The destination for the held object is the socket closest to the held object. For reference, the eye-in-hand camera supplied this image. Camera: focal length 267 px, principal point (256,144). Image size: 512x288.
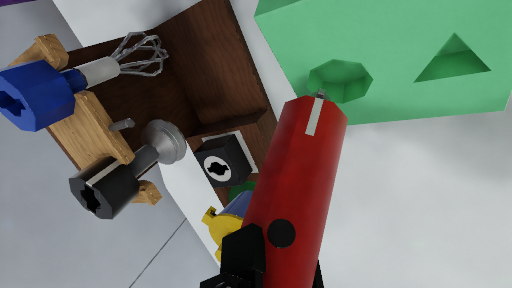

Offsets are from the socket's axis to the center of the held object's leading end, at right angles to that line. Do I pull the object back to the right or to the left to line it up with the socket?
right
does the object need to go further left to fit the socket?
no
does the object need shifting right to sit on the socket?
yes
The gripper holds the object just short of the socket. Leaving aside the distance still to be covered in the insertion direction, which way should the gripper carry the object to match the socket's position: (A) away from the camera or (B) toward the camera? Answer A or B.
A
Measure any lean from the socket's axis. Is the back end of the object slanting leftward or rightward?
It slants leftward.
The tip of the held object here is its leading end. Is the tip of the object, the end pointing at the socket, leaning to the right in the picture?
Yes
